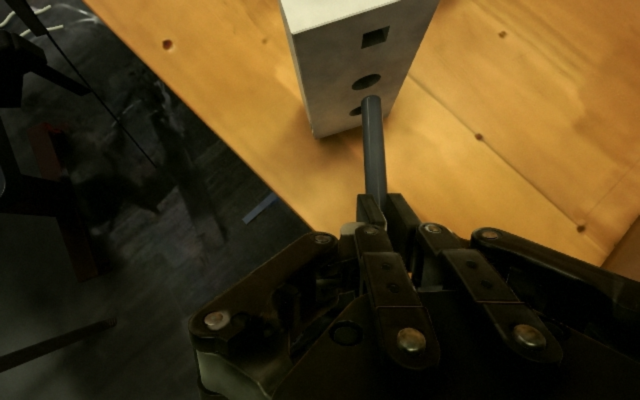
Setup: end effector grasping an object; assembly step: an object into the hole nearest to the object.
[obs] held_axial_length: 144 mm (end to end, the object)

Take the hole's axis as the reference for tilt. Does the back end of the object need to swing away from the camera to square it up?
Yes

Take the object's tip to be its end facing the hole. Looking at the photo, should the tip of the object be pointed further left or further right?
It should be pointed further left.

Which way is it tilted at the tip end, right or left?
right

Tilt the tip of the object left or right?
Left

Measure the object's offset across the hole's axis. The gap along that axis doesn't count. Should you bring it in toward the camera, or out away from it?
Out away from it
